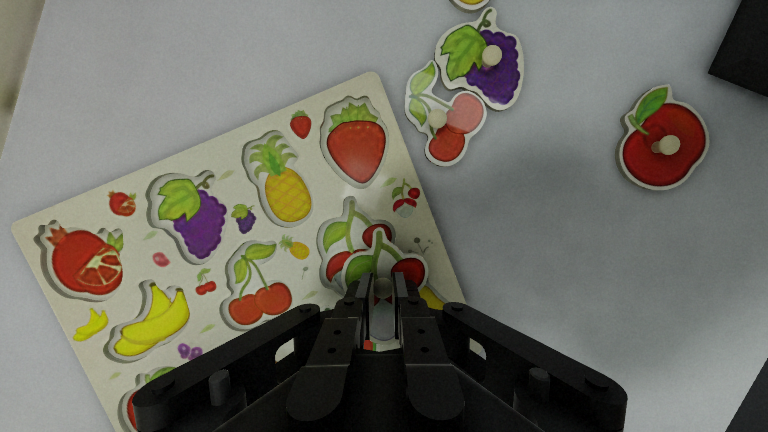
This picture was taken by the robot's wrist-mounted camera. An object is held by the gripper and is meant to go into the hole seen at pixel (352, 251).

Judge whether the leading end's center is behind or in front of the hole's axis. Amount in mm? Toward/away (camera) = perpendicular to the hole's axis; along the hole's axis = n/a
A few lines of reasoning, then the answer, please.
Leading end at (381, 286), hole at (352, 251)
Gap along the axis ≈ 18.8 mm
Pushed straight in, it lands at (381, 277)
Its miss has a component of 16.3 px away from the viewer
Scale that way ≈ 1.33 px/mm
Offset = 16.3 / 1.33 = 12.3 mm
Answer: behind, 12.3 mm

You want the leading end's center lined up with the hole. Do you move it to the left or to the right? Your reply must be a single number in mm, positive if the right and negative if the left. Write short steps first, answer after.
Leading end at (381, 286), hole at (352, 251)
Gap along the axis ≈ 18.8 mm
Pushed straight in, it lands at (381, 277)
Its miss has a component of 35.3 px to the right
Scale that way ≈ 1.36 px/mm
Offset = 35.3 / 1.36 = 26.0 mm
Answer: -26.0

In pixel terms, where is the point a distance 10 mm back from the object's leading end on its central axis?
(380, 292)

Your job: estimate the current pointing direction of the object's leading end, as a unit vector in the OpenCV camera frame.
[0.01, -0.07, 1.00]

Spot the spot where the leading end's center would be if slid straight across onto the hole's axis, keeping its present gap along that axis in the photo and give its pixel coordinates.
(348, 257)

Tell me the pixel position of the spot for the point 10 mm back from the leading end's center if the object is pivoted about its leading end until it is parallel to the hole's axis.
(380, 292)

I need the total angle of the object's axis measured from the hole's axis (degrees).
0°
